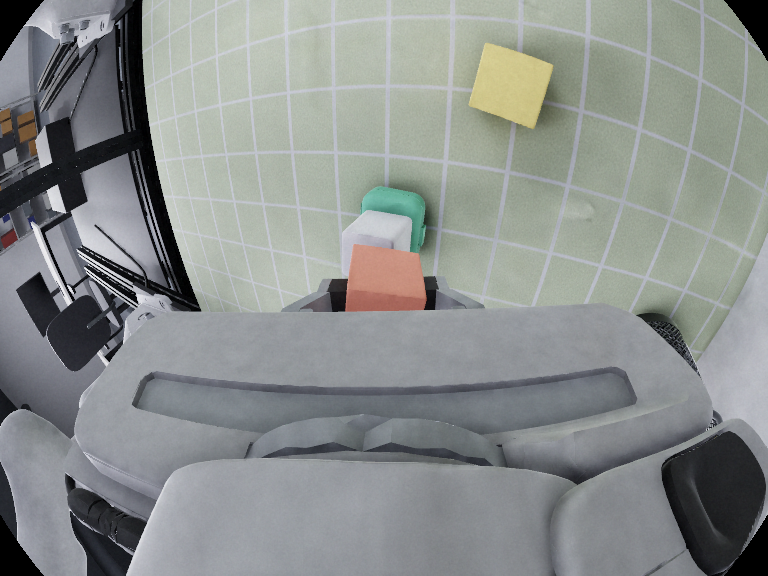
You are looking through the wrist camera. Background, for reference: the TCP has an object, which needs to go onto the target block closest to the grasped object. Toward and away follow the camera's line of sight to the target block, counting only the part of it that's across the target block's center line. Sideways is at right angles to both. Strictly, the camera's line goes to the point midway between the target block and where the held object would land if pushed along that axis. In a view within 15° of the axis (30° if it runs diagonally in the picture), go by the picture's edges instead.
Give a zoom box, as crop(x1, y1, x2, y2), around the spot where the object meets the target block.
crop(300, 180, 470, 350)
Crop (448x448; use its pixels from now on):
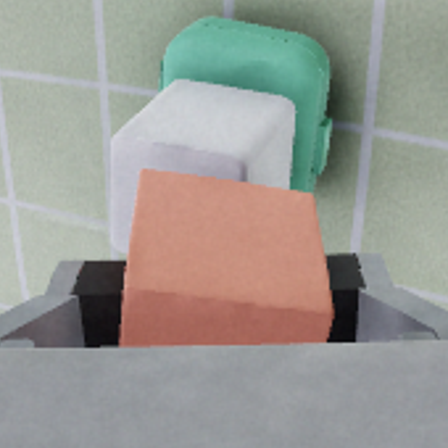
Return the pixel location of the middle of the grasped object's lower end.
(216, 248)
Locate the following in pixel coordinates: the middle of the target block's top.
(173, 209)
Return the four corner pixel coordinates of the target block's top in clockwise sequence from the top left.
(104, 130), (247, 158), (240, 286), (110, 253)
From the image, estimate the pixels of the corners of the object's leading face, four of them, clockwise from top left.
(139, 167), (316, 190), (282, 319), (127, 301)
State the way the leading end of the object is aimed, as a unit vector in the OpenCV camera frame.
[0.02, -0.66, 0.75]
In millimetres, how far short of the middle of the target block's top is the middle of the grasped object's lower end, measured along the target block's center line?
11 mm
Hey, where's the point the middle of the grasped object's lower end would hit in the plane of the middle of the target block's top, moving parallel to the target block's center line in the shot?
(234, 224)
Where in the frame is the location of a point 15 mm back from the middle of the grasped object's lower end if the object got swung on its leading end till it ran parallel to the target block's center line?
(186, 288)
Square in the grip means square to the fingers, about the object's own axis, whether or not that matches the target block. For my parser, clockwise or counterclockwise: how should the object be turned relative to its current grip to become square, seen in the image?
counterclockwise
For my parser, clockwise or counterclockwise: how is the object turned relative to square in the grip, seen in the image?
clockwise
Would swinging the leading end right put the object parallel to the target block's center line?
Yes
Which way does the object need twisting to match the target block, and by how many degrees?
Counterclockwise, 8°
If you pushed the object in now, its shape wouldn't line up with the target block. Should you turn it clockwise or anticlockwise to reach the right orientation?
Turn it anticlockwise.
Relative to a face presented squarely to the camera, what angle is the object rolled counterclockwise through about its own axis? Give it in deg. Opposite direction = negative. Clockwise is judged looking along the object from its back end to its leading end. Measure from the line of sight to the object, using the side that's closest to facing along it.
-6
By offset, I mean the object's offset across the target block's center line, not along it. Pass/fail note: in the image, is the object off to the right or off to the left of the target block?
Off to the right
